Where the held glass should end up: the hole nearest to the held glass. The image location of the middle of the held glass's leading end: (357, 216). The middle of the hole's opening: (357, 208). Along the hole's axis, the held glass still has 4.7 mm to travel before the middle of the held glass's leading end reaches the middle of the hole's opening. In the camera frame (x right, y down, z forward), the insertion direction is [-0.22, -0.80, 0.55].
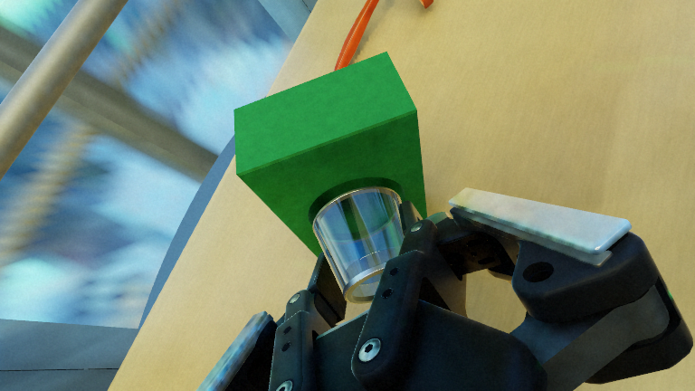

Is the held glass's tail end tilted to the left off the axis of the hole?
no
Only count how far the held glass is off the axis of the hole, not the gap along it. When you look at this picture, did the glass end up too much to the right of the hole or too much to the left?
left
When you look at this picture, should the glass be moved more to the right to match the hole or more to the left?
right
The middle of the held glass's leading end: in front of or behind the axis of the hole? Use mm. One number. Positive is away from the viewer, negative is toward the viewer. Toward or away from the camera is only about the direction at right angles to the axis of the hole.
0.3
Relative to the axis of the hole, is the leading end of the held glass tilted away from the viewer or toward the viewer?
away
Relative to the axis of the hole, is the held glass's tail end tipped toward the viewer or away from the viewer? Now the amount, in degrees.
toward, 3°
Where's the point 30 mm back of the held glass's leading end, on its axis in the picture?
(376, 266)
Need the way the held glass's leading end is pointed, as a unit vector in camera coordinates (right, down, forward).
[-0.29, -0.75, 0.59]
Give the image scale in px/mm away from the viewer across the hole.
0.9
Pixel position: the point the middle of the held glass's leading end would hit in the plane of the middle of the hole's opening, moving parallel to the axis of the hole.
(355, 209)
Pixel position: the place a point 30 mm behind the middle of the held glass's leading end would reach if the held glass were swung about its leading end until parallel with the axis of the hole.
(372, 268)
